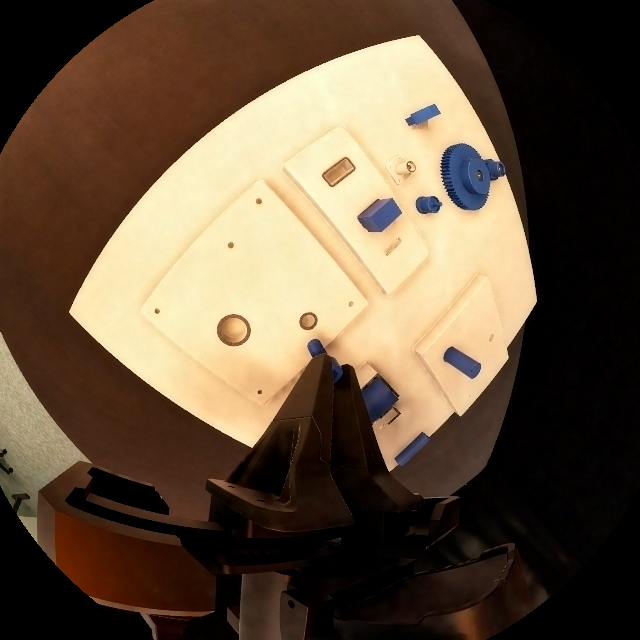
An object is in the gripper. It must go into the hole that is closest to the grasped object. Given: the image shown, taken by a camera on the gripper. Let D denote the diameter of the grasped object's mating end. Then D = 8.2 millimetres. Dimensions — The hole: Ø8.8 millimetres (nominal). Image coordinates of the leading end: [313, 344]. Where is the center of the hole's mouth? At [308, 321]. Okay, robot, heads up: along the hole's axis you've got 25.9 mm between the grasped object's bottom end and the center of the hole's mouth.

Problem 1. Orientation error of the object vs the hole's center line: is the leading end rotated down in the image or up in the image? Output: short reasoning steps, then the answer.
Leading end at [313, 344]
10 mm back along its center line: [319, 354]
If it were straight, that would be at [319, 352]
The difference has a component of 2.6 px down in the image
At about 1.64 px/mm, that's 2.6 / 1.64 = 1.6 mm
Its rear end leans asin(1.6 / 10) = 9° that way, so its leading end points up in the image
Answer: up
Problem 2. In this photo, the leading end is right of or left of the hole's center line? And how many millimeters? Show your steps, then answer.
Leading end at [313, 344], hole at [308, 321]
Gap along the axis ≈ 25.9 mm
Pushed straight in, it lands at [302, 328]
Its miss has a component of 6.0 px left
Scale that way ≈ 1.47 px/mm
Offset = 6.0 / 1.47 = 4.1 mm
Answer: left, 4.1 mm
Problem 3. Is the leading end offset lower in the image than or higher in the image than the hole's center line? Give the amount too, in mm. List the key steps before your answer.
Leading end at [313, 344], hole at [308, 321]
Gap along the axis ≈ 25.9 mm
Pushed straight in, it lands at [302, 328]
Its miss has a component of 6.3 px down in the image
Scale that way ≈ 1.41 px/mm
Offset = 6.3 / 1.41 = 4.5 mm
Answer: lower, 4.5 mm
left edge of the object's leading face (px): [306, 345]
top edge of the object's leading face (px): [314, 338]
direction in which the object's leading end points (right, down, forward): [-0.32, -0.48, 0.82]
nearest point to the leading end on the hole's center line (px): [320, 336]
